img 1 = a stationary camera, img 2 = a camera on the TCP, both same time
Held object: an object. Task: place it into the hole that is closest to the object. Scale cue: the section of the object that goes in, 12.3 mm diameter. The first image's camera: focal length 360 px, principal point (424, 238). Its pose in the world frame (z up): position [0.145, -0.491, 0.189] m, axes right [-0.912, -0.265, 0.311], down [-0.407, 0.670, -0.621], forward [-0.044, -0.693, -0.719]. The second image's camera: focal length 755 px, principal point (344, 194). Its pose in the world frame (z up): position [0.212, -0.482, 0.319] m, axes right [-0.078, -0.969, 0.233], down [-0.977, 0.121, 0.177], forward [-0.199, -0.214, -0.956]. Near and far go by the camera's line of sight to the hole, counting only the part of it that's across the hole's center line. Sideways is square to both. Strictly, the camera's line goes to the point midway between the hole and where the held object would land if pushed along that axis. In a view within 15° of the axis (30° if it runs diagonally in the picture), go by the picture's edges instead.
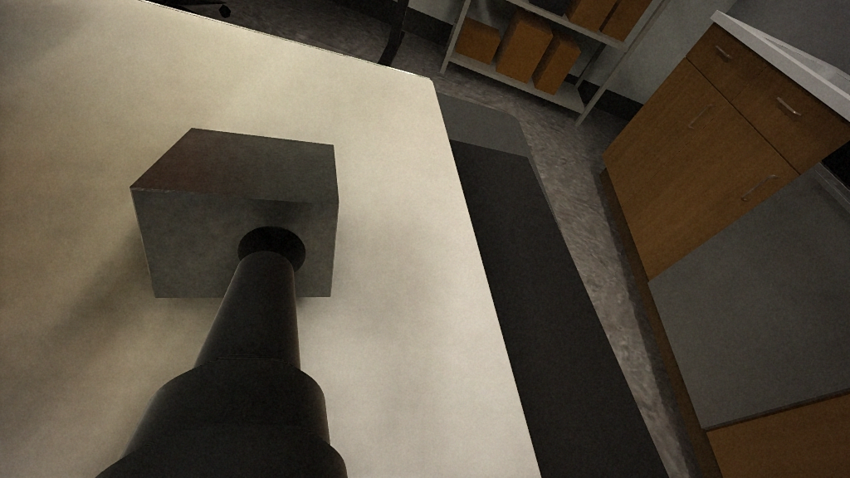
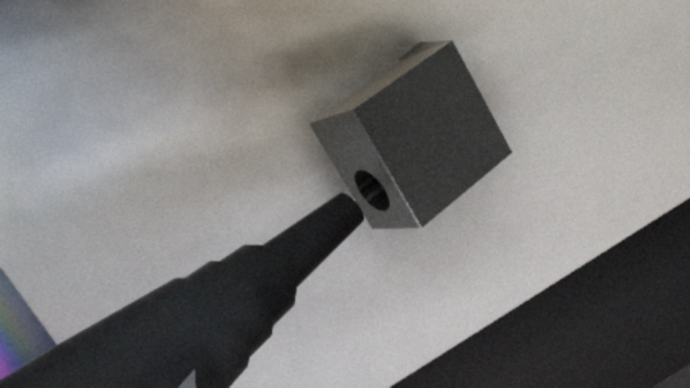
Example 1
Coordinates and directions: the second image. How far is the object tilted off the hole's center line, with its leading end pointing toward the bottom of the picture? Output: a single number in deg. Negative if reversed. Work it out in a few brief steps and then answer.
Leading end at (350, 207)
50 mm back along its center line: (204, 326)
If it were straight, that would be at (201, 323)
The difference has a component of 4.2 px toward the bottom of the picture
At about 4.14 px/mm, that's 4.2 / 4.14 = 1.0 mm
Its back end leans asin(1.0 / 50) = 1° that way, so its leading end points toward the top of the picture
Final answer: -1
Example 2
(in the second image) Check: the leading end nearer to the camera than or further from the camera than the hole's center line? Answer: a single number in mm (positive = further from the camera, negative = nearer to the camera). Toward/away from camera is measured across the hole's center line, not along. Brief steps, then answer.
The second image: leading end at (350, 207), hole at (371, 190)
The first image: leading end at (265, 272), hole at (272, 253)
Let g be the gap along the axis, d the offset away from the second image's camera, and s the offset downward in the second image
s ≈ 0.2 mm
In the second image it looks 7.3 mm out along the axis: 0.89 g + 0.45 d = 7.3
In the first image it looks 3.8 mm out along the axis: 0.57 g + 0.75 d - 0.34 s = 3.8
Solving: g = 9.1 mm, d = -1.7 mm
Final answer: -1.7
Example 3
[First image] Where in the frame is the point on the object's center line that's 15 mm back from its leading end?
(256, 329)
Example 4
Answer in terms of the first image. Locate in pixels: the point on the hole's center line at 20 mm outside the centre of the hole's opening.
(259, 319)
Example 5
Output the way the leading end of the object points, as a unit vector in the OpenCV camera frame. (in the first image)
[-0.26, -0.53, 0.81]
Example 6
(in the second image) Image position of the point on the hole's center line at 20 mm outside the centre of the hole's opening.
(318, 231)
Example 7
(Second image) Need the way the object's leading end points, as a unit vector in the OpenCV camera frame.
[0.71, -0.56, 0.42]
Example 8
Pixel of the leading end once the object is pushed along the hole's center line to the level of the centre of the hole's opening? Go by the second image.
(374, 189)
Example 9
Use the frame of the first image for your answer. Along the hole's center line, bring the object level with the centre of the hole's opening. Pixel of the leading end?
(271, 246)
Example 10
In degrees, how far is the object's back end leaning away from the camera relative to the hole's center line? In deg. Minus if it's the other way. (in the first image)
0
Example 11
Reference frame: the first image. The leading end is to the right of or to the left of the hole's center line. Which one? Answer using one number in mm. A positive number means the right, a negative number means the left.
-0.6
